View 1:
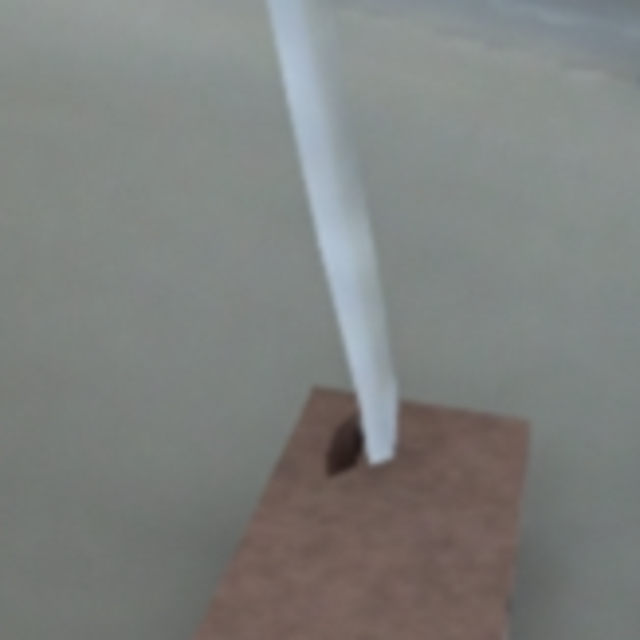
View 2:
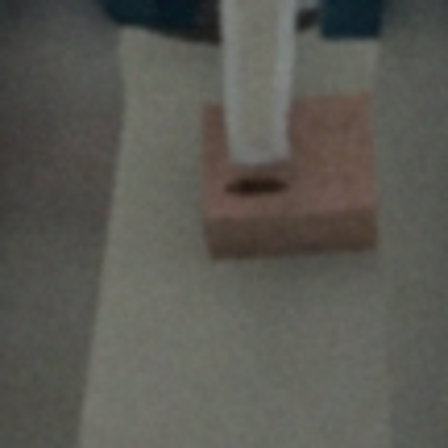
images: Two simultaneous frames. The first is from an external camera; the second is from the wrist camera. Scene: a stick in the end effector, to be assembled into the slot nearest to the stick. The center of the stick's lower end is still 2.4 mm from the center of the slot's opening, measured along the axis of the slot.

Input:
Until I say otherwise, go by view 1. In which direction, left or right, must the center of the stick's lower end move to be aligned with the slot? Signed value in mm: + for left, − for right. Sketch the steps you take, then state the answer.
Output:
Bottom at (387, 437), slot at (347, 444)
Gap along the axis ≈ 2.4 mm
Pushed straight in, it lands at (386, 454)
Its miss has a component of 39.6 px right
Scale that way ≈ 9.24 px/mm
Offset = 39.6 / 9.24 = 4.3 mm
Answer: +4.3
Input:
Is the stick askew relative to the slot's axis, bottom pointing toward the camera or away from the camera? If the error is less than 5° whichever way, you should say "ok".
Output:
ok
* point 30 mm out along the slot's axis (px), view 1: (339, 154)
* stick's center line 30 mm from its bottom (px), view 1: (323, 138)
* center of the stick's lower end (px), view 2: (258, 159)
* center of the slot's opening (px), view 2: (255, 186)
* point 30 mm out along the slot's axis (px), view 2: (245, 94)
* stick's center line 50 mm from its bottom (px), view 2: (260, 28)
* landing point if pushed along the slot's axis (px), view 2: (258, 165)
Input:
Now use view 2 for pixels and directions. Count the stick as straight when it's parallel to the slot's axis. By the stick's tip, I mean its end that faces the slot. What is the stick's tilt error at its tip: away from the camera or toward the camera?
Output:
The tip is off by 10° away from the camera.
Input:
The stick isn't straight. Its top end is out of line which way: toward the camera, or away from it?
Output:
toward
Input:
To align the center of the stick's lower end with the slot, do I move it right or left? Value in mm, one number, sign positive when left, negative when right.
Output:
+1.0
